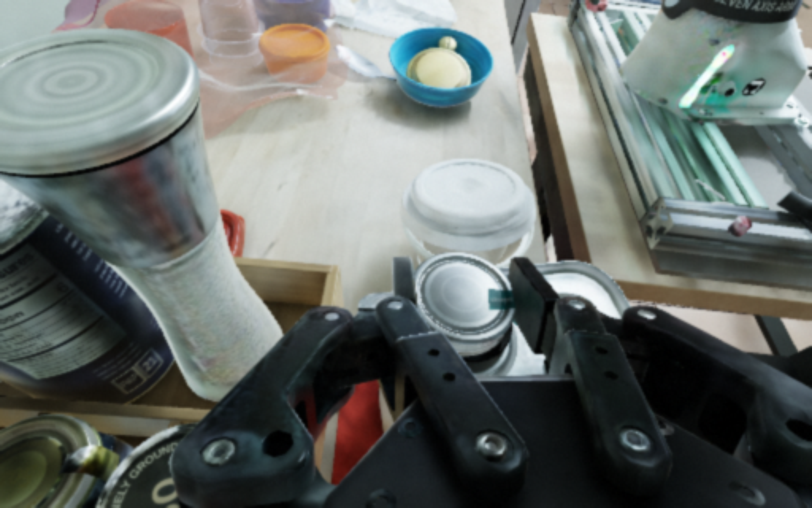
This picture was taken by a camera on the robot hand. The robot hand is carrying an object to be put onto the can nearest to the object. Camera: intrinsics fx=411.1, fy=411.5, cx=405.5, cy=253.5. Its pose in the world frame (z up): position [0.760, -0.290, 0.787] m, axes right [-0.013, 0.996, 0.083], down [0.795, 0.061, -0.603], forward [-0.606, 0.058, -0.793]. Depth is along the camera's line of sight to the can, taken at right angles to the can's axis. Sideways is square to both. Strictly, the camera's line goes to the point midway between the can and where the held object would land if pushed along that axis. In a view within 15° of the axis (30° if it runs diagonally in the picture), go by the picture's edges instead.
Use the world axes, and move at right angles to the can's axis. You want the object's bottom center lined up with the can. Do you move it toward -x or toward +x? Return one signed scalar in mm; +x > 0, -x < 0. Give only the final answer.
2
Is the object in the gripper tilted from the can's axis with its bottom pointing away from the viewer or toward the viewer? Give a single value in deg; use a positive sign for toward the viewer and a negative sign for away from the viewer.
3
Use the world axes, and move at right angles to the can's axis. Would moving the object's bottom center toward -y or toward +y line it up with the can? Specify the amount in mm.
+y, 5 mm
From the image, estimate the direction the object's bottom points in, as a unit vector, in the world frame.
[0.04, -0.02, -1.00]
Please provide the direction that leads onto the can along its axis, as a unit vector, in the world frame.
[0.00, 0.00, -1.00]
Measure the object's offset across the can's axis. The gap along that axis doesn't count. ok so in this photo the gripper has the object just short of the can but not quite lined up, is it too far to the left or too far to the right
too far to the left
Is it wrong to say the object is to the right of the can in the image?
Yes
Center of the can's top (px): (467, 319)
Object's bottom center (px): (456, 310)
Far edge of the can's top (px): (480, 284)
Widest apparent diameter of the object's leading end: 104 px
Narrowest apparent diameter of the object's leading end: 85 px
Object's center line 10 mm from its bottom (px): (461, 296)
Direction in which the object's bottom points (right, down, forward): [-0.10, 0.63, 0.77]
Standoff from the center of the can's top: 3 mm
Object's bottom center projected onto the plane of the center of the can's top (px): (455, 313)
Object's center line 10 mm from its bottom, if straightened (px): (461, 297)
